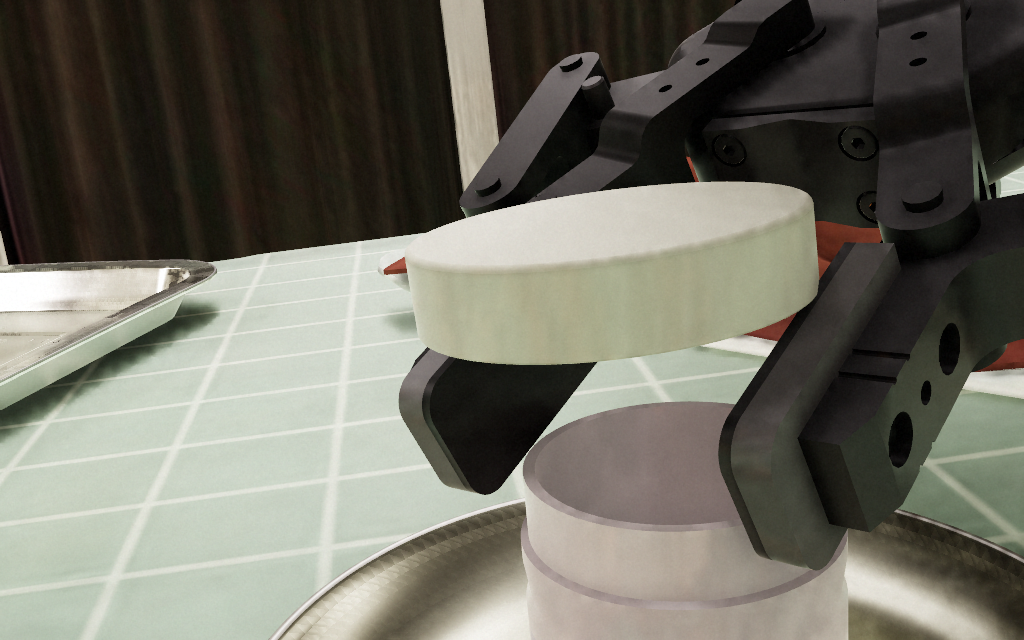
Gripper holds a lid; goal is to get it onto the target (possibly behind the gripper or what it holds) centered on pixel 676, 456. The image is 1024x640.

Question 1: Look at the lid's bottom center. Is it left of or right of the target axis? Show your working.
Bottom at (614, 303), target at (676, 456)
Gap along the axis ≈ 26.0 mm
Pushed straight on, it lands at (628, 481)
Its miss has a component of 49.9 px left
Scale that way ≈ 7.06 px/mm
Offset = 49.9 / 7.06 = 7.1 mm
Answer: Left

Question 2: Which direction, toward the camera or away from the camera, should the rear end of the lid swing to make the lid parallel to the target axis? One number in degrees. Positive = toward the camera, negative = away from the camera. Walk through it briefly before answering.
If it were straight, the lid would be seen about 74° from end-on
It's seen about 76° from end-on
Its rear end leans 76 - 74 = 2° away from the camera, so its bottom points toward the camera
Answer: +2

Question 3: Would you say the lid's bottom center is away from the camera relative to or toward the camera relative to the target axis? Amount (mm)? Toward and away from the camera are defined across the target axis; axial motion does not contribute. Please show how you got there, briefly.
Bottom at (614, 303), target at (676, 456)
Gap along the axis ≈ 26.0 mm
Pushed straight on, it lands at (628, 481)
Its miss has a component of 22.8 px toward the camera
Scale that way ≈ 2.96 px/mm
Offset = 22.8 / 2.96 = 7.7 mm
Answer: Toward, 7.7 mm

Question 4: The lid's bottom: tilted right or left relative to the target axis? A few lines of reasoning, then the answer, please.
Bottom at (614, 303)
10 mm back along its center line: (605, 229)
If it were straight, that would be at (608, 229)
The difference has a component of 3.4 px left
At about 7.69 px/mm, that's 3.4 / 7.69 = 0.4 mm
Its rear end leans asin(0.4 / 10) = 2° that way, so its bottom points right
Answer: Right

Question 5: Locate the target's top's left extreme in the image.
(521, 464)

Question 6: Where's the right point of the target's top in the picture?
(837, 447)

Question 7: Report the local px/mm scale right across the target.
6.9

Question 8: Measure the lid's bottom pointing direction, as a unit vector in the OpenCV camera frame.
[0.14, 0.96, 0.24]

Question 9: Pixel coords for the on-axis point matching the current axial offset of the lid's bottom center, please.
(665, 284)
